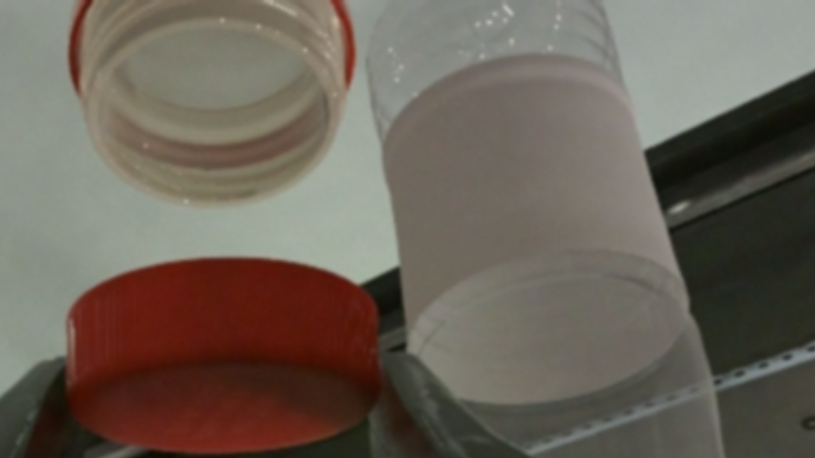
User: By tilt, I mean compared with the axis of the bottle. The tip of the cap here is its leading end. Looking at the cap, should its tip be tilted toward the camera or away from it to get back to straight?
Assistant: away
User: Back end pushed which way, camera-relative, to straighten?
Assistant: Toward the camera.
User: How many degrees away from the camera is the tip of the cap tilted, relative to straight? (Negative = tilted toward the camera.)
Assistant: -13°
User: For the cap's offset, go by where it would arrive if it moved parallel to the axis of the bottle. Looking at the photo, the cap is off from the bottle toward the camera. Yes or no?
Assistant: No
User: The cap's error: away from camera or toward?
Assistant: Away from the camera.
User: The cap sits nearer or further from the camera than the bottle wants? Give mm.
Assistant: Further, 10.1 mm.
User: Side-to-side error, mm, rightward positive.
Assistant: 0.7 mm
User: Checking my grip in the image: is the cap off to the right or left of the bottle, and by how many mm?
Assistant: Right, 0.7 mm
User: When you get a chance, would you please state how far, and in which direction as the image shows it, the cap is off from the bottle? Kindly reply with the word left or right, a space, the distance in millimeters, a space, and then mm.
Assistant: right 0.7 mm
